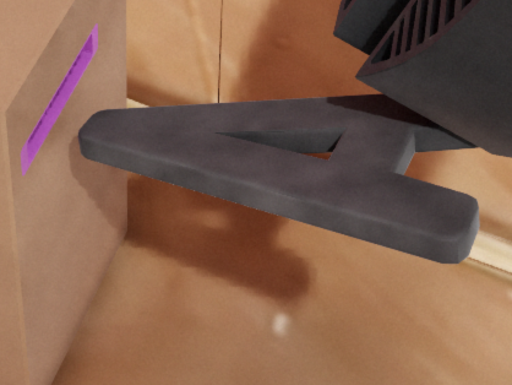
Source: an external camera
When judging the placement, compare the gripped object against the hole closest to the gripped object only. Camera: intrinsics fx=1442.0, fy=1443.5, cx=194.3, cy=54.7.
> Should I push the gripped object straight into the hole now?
No. Tilt the gripped object's back end 9.9 deg down in the image and 10.9 deg away from the camera, pivoting on its leading end. Turn it 14.7 deg counterclockwise, as seen from its back end. Shift the gripped object 3.9 mm up in the image and 2.6 mm toward the camera. Then slide it straight in.
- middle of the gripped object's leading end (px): [86, 133]
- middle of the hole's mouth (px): [61, 96]
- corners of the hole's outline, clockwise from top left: [92, 32], [92, 55], [28, 165], [26, 142]
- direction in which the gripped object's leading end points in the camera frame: [-0.92, -0.06, 0.38]
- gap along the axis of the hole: 4.3 mm
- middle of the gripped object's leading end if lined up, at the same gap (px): [89, 104]
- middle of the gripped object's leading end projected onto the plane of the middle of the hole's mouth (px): [58, 125]
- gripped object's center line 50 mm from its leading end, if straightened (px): [429, 232]
